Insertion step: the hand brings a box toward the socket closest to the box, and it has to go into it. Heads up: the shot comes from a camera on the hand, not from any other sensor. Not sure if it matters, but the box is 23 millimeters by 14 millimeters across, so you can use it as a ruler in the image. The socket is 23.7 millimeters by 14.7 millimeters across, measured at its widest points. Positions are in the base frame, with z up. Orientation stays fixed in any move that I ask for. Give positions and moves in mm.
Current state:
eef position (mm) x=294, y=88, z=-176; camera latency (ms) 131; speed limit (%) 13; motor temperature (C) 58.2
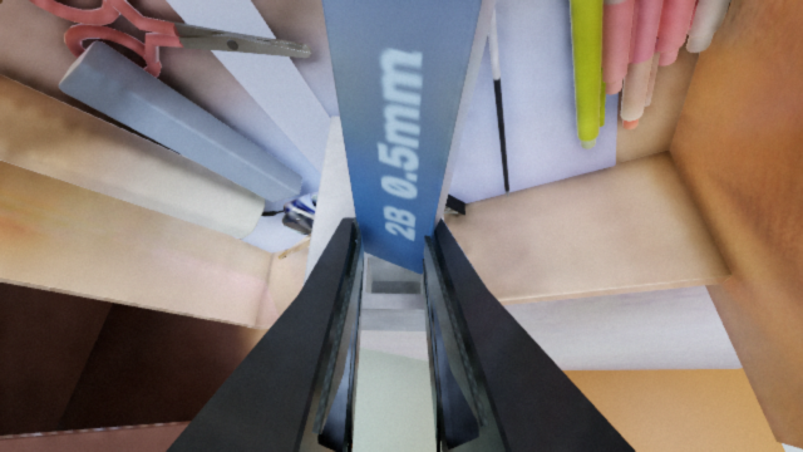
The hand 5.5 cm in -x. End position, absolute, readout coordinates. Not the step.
x=239, y=88, z=-176
